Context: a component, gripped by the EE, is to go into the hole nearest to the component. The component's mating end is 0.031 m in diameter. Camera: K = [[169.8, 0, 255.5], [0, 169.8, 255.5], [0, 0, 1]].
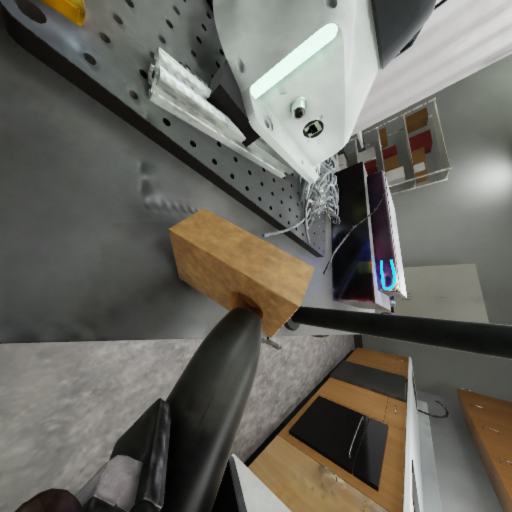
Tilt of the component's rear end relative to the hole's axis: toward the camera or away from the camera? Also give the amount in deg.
2 degrees toward
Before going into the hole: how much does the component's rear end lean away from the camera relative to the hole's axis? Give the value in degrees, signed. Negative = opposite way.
-2
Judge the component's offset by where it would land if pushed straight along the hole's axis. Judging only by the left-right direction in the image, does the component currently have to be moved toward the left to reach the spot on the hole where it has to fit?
Yes
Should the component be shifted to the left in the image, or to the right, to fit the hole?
It should be shifted to the left.
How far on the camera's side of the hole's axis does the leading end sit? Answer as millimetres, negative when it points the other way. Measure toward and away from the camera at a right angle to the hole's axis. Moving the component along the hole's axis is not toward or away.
-1.8
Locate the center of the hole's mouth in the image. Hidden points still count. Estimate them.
[244, 306]
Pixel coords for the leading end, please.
[247, 316]
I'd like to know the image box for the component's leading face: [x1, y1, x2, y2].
[232, 305, 263, 326]
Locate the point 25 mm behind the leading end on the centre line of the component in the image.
[231, 350]
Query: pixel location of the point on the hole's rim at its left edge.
[227, 294]
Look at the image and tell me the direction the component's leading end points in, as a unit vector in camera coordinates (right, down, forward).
[0.36, -0.62, 0.69]
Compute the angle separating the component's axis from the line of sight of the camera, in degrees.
65
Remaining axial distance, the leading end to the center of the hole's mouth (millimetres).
4.3 mm
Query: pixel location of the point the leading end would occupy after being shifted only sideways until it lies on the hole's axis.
[241, 310]
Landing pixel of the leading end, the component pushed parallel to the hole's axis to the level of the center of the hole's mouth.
[250, 311]
